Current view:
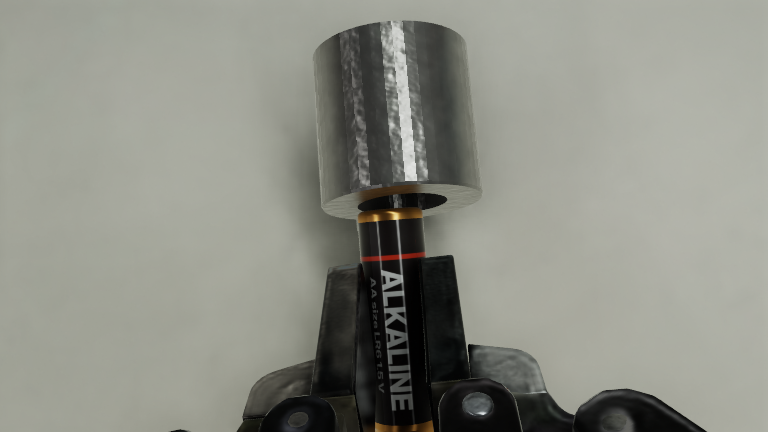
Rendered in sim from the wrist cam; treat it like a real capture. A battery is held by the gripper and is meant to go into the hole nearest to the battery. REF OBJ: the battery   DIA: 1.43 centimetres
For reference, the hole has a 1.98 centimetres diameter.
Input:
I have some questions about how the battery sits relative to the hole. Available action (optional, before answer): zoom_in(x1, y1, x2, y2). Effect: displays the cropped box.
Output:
zoom_in(170, 42, 560, 432)
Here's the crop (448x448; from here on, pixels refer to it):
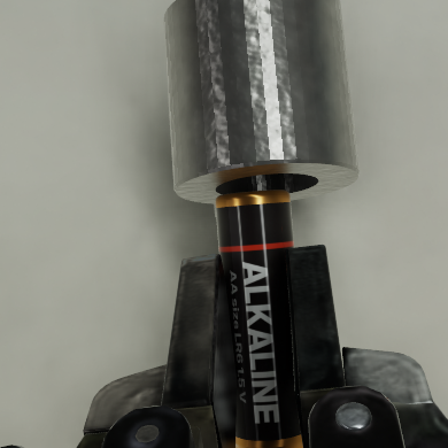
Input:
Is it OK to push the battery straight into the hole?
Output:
No. Swing the battery's back end 9.6° towards the camera, pivoting on its leading end. Shift the battery 2.9 mm right. Then push it straight in.
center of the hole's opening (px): (266, 186)
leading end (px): (252, 192)
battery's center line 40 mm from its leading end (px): (269, 408)
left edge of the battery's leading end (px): (214, 195)
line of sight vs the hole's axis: 77.9°
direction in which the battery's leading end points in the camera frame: [-0.08, -1.00, 0.03]
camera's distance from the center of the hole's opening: 14.7 cm
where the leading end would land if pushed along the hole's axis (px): (251, 185)
